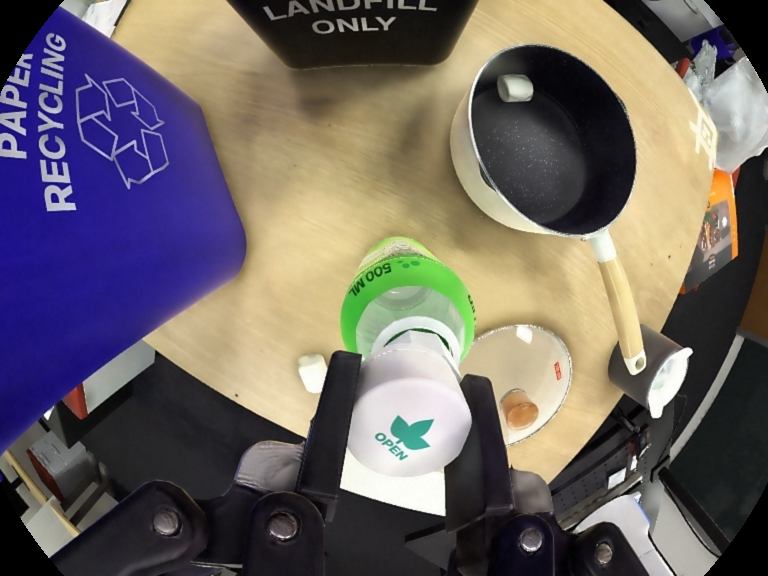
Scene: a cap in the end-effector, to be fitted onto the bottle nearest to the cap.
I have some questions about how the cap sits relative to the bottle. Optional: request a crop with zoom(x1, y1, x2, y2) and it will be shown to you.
zoom(300, 290, 510, 500)
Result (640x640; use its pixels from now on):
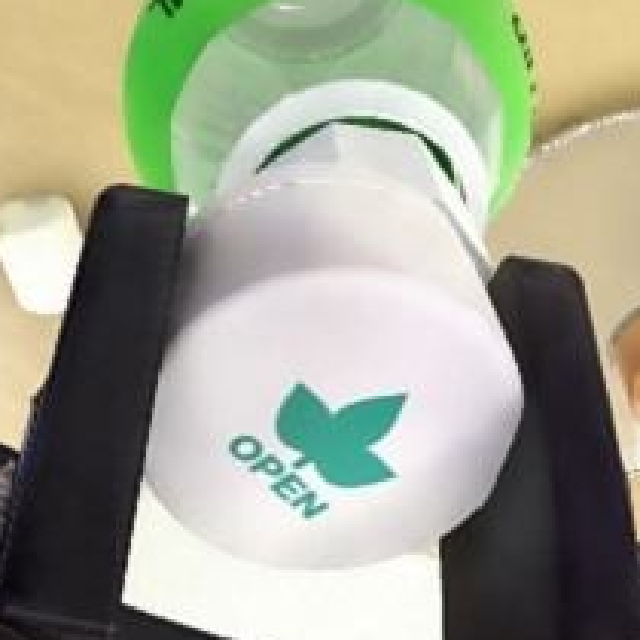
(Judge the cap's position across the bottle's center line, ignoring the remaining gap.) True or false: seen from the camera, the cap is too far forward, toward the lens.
True
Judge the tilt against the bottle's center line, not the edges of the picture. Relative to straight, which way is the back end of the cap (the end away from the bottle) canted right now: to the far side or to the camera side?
Camera side
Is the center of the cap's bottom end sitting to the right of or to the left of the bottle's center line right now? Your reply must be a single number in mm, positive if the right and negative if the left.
-5.3
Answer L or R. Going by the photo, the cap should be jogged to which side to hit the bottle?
R
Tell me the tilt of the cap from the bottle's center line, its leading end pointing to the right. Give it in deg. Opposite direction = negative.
-1
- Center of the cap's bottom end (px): (315, 308)
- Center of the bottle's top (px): (369, 299)
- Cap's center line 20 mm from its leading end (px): (331, 436)
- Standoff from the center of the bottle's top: 2.9 mm
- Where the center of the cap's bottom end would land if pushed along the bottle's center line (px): (313, 292)
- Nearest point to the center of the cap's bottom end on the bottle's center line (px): (372, 315)
